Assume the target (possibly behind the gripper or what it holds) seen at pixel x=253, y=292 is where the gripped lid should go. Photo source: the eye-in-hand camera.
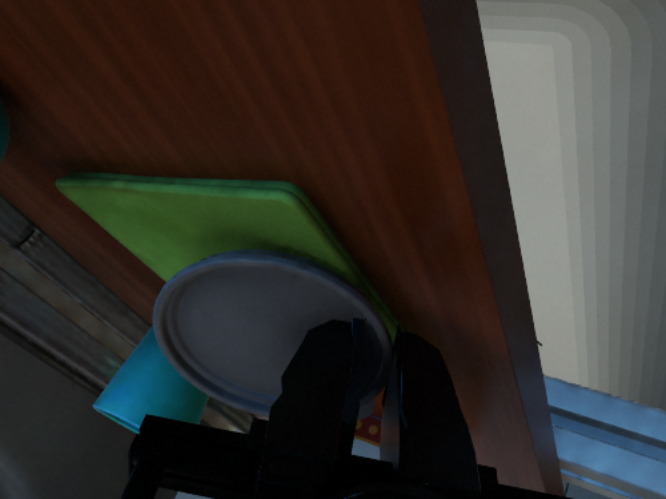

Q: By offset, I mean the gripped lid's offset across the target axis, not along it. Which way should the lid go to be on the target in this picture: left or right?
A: left
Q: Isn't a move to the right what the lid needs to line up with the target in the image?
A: No
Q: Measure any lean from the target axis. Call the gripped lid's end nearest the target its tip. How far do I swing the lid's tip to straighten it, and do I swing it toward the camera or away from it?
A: 24.6°, toward the camera
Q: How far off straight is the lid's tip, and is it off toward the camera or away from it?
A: 24.6°, away from the camera
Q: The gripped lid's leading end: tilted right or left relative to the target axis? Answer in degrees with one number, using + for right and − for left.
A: -7.9
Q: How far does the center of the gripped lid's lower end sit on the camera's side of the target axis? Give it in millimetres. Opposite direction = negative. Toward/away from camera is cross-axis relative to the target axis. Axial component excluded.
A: 24.0
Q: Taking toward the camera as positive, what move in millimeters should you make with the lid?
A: -24.0 mm
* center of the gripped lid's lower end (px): (274, 329)
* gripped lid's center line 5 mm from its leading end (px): (271, 343)
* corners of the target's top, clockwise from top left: (42, 180), (284, 197), (462, 403), (236, 342)
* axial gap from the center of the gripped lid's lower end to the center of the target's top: 13.5 mm
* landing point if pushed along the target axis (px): (295, 286)
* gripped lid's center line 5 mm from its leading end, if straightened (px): (266, 345)
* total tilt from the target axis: 25.8°
